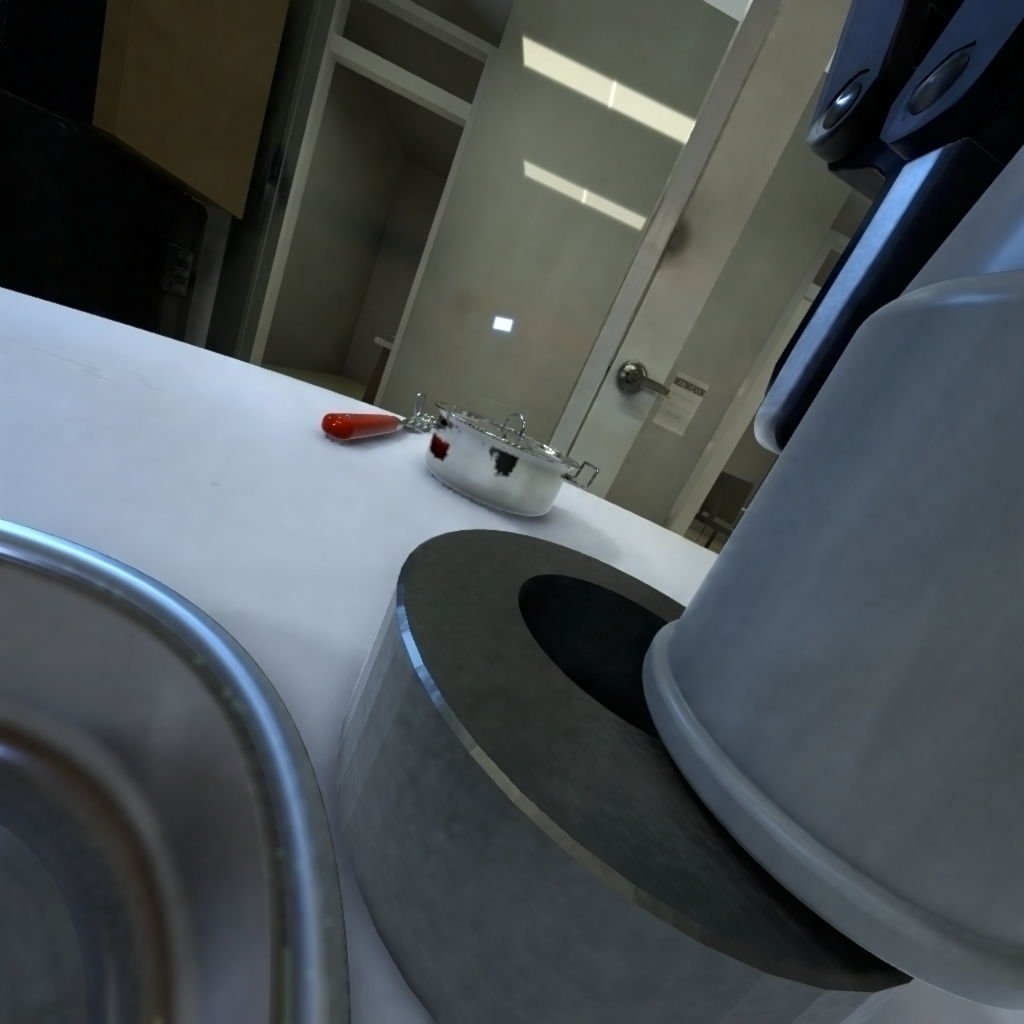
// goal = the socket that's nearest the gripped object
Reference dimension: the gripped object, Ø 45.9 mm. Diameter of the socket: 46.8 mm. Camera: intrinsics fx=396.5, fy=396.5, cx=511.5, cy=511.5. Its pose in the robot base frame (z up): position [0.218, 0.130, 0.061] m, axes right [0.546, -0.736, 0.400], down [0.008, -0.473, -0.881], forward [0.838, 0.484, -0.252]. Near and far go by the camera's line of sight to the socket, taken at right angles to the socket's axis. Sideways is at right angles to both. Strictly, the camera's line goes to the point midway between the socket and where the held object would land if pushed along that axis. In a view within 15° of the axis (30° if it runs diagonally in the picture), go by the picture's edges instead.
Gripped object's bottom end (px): [802, 755]
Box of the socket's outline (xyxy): [518, 574, 761, 759]
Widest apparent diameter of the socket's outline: 287 px
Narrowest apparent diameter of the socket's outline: 105 px
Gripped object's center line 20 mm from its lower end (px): [893, 641]
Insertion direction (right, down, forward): [-0.40, 0.88, 0.25]
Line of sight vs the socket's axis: 67.2°
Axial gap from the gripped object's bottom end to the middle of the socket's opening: 4.7 mm
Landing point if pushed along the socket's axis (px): [782, 780]
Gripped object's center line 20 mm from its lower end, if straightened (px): [897, 637]
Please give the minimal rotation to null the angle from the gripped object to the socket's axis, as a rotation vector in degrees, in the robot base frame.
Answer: [3, 8, 0]
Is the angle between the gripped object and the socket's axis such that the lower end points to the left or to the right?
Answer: Right
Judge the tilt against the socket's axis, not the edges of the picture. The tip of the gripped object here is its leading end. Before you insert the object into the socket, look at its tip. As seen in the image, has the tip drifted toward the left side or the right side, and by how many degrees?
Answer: The right side, 2.0 degrees
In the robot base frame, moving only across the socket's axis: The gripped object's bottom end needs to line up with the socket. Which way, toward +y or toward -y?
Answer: +y
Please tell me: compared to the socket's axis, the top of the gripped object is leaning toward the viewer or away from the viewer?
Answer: Toward
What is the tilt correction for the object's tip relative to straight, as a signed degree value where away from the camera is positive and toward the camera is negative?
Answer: -8.6°
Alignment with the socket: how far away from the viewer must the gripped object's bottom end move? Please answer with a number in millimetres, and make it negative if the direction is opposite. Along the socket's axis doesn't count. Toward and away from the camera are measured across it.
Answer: 5.9
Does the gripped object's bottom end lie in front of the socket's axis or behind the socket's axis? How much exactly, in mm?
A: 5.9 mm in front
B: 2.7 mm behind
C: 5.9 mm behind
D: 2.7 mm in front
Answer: A
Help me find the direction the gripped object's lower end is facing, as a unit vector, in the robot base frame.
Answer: [0.15, -0.05, -0.99]
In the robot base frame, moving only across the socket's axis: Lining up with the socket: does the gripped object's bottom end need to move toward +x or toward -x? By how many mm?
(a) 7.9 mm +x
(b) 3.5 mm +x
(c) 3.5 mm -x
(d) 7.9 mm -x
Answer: a
